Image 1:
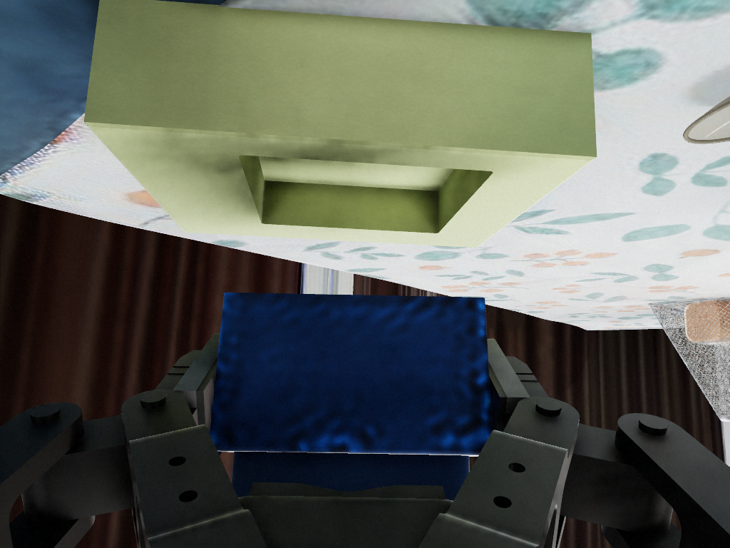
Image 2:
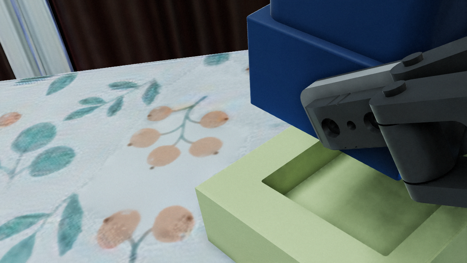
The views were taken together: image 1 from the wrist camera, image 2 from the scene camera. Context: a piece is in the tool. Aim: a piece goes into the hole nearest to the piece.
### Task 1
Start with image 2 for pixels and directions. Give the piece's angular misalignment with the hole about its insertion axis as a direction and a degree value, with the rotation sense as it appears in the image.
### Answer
anticlockwise 5 deg
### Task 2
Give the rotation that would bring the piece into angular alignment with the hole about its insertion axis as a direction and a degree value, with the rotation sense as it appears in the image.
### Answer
clockwise 5 deg
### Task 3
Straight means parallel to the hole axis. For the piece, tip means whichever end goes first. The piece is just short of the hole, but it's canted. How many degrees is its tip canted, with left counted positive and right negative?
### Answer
+7°
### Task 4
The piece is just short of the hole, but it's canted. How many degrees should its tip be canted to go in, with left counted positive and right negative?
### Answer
-7°
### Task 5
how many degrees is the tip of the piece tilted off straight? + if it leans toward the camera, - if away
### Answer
-5°
